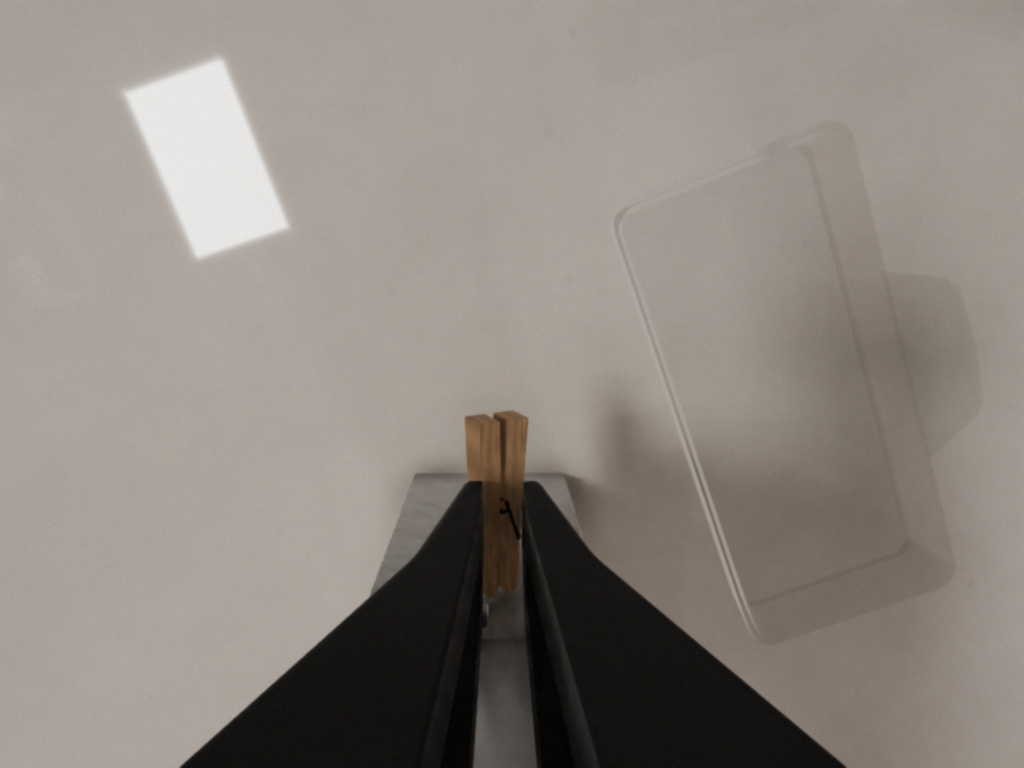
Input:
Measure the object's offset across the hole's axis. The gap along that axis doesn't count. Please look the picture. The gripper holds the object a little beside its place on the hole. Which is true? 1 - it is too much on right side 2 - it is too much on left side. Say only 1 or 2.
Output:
1
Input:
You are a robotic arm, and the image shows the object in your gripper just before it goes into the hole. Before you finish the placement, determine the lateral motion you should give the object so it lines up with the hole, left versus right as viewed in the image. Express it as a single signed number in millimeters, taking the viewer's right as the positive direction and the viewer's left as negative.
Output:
-6 mm
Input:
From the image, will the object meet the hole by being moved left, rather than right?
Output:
Yes
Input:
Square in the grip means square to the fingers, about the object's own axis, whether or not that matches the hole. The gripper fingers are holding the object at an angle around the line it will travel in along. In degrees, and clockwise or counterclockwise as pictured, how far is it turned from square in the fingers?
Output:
28 degrees, counterclockwise
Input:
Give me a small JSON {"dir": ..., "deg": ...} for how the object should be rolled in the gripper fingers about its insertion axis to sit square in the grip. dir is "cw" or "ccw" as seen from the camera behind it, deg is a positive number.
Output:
{"dir": "cw", "deg": 28}
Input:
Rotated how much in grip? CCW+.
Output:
+28°
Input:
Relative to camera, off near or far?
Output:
Far
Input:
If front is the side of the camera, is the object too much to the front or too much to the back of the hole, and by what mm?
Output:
Too much to the back, 6 mm.
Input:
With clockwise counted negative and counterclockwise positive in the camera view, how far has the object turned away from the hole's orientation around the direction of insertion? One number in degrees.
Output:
+28°
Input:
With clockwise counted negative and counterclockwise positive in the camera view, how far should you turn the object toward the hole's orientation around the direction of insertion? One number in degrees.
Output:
-28°
